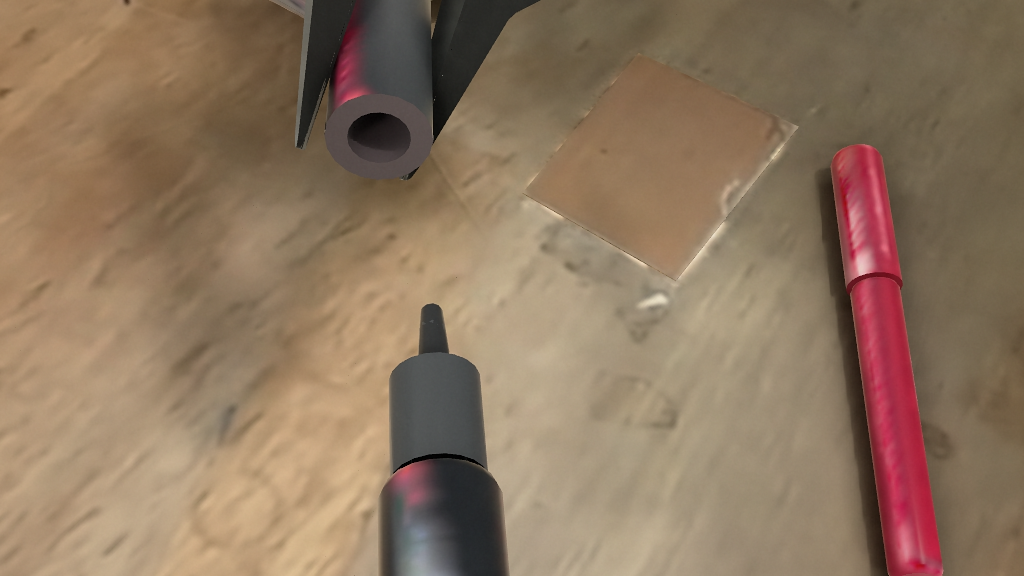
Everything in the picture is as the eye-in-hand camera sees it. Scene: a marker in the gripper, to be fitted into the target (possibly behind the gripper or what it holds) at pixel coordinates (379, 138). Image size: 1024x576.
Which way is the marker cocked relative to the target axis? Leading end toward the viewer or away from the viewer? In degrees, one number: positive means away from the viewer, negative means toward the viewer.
-1
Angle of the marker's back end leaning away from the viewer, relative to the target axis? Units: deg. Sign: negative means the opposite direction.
1
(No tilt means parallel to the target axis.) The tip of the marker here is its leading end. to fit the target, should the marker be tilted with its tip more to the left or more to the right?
right
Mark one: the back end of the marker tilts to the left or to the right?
right
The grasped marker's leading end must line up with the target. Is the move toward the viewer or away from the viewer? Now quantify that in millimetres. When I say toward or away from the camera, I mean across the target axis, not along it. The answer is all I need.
Toward, 10.6 mm
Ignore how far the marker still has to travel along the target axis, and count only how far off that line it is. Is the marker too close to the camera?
No.
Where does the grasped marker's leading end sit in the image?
(431, 309)
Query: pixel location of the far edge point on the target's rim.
(379, 163)
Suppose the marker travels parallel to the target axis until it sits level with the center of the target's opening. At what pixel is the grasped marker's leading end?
(429, 195)
